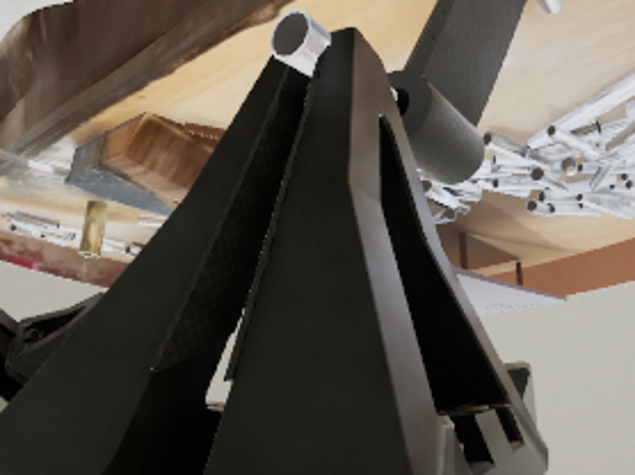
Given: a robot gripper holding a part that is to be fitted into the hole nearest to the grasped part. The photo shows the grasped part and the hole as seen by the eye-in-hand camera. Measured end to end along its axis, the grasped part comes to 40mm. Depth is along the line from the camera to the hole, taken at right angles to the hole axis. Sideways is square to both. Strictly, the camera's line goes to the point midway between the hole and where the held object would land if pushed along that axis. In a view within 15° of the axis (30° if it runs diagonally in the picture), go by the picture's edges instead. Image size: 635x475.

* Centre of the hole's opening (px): (394, 105)
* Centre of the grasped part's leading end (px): (385, 100)
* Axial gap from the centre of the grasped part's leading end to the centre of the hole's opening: 10.7 mm
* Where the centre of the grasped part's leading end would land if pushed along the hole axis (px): (406, 118)
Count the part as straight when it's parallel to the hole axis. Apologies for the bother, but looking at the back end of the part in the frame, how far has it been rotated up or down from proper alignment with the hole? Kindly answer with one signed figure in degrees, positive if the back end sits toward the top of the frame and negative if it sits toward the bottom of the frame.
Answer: -2.0°
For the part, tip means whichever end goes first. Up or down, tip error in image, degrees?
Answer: Up 2.0°
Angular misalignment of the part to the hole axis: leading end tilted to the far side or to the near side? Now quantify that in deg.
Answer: 9.7 degrees to the far side
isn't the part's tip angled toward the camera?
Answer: no
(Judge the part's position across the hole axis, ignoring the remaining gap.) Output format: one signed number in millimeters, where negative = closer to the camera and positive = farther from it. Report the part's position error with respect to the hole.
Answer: -4.8
